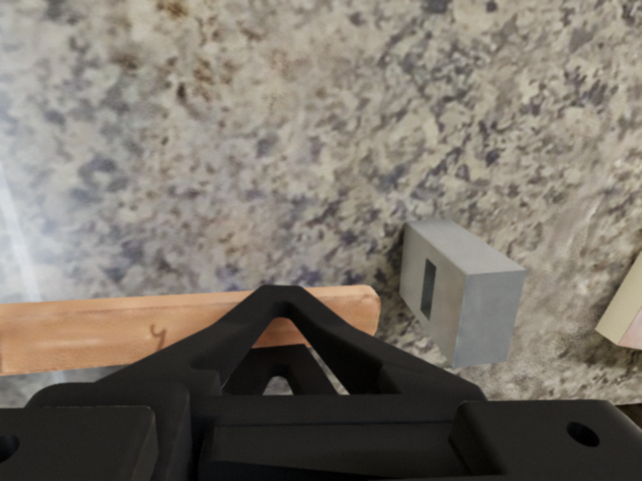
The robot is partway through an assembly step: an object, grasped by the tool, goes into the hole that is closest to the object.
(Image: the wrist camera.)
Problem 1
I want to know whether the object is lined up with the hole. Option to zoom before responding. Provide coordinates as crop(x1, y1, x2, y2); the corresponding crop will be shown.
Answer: crop(270, 200, 510, 440)
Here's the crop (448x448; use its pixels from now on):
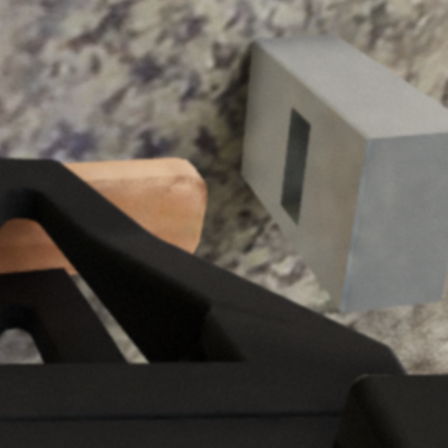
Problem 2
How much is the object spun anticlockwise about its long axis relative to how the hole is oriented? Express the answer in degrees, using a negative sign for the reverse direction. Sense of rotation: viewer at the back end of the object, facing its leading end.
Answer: -3
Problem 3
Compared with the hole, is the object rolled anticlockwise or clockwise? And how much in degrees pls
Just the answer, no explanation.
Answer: 3° clockwise
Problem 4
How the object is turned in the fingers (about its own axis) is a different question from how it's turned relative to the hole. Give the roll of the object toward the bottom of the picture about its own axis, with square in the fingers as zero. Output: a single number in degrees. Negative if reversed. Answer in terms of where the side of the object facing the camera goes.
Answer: 1
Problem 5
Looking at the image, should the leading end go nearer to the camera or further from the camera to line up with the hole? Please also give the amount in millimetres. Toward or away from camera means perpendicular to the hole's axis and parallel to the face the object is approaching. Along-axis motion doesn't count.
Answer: 3.1 mm further
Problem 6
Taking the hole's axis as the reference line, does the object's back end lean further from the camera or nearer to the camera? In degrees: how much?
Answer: 6° nearer
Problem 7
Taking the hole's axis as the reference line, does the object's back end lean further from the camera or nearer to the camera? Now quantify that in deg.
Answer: 6° nearer
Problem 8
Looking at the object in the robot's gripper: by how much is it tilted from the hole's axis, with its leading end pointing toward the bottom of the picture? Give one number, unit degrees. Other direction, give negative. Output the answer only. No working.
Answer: 1
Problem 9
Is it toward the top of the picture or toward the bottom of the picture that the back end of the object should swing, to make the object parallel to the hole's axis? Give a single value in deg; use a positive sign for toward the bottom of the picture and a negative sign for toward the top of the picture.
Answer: 1
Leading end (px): (197, 210)
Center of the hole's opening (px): (294, 166)
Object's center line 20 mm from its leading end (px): (98, 217)
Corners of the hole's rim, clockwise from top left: (291, 106), (310, 124), (297, 227), (280, 204)
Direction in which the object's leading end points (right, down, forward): [0.96, -0.02, 0.26]
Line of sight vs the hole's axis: 66°
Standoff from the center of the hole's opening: 22.5 mm
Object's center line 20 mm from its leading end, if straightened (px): (96, 219)
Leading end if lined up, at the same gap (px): (189, 176)
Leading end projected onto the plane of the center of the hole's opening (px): (305, 199)
